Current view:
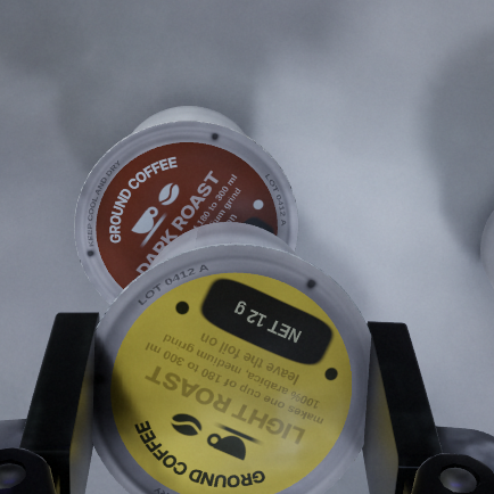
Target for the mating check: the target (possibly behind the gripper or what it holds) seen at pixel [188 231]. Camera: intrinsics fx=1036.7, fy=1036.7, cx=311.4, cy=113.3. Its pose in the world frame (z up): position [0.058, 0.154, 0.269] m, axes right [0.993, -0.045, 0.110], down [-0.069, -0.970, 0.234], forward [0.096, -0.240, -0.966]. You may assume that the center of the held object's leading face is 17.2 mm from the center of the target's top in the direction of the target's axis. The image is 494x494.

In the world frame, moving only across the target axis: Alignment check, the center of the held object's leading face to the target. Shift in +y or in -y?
+y
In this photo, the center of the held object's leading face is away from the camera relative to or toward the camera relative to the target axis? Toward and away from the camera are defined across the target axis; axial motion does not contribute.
Away
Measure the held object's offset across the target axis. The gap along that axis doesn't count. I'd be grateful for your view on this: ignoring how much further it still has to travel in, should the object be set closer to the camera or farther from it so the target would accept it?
closer
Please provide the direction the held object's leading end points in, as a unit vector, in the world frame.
[0.00, -0.10, -0.99]
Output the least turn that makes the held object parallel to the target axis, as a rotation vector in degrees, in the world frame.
[6, 0, 0]
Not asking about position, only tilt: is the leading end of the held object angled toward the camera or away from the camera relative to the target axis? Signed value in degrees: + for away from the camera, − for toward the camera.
6
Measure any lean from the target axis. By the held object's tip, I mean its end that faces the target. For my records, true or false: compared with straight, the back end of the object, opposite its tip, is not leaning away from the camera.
True
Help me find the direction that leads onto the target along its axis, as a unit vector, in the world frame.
[0.00, 0.00, -1.00]
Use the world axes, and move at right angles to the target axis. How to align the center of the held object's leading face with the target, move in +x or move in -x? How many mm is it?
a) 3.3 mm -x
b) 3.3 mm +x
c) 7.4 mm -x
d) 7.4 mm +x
c
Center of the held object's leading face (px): (226, 305)
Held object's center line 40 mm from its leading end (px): (231, 378)
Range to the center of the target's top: 23.6 cm
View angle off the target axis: 20 deg
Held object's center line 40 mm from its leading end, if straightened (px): (233, 400)
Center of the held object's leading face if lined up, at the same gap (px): (187, 260)
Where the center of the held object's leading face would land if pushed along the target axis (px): (224, 274)
